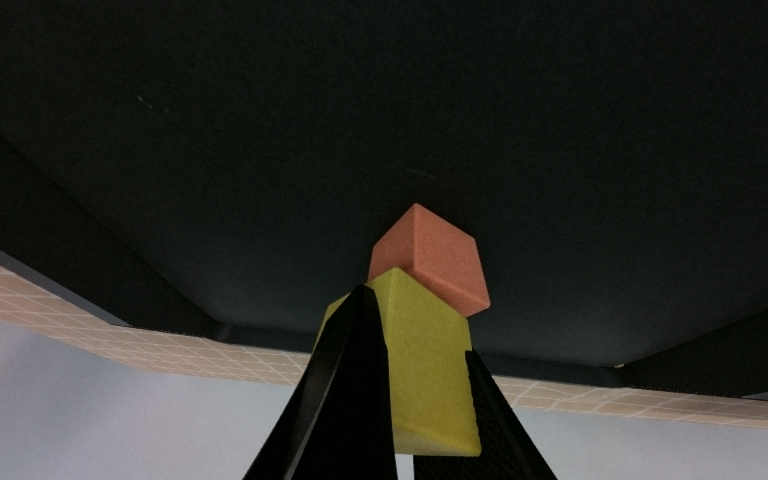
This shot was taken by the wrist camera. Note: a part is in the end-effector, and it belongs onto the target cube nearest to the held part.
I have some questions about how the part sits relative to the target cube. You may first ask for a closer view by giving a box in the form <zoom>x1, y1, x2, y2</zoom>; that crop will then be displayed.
<zoom>230, 140, 530, 440</zoom>
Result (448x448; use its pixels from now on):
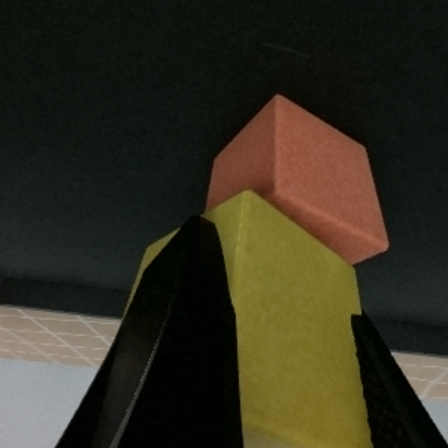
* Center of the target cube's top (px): (287, 251)
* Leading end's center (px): (247, 254)
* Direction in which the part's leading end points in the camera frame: [0.13, -0.66, 0.74]
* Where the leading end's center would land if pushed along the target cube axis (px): (248, 235)
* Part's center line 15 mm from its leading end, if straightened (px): (242, 323)
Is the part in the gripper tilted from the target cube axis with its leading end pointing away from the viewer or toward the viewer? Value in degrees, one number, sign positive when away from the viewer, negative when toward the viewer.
3
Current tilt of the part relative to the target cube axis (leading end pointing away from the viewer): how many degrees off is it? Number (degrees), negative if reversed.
3
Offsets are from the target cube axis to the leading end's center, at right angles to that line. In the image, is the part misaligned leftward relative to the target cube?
Yes
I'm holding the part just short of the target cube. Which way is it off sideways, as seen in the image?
Left.
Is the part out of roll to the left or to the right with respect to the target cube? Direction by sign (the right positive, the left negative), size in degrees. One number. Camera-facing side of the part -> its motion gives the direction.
10
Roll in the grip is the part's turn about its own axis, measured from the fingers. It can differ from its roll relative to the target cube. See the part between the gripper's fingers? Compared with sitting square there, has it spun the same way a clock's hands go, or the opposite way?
It has spun the same way as a clock's hands, by 9°.
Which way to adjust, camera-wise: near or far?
Far.
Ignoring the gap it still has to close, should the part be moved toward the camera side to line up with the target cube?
No
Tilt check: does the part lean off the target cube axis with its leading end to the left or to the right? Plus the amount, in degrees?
1° right
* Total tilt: 3°
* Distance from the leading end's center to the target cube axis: 12 mm
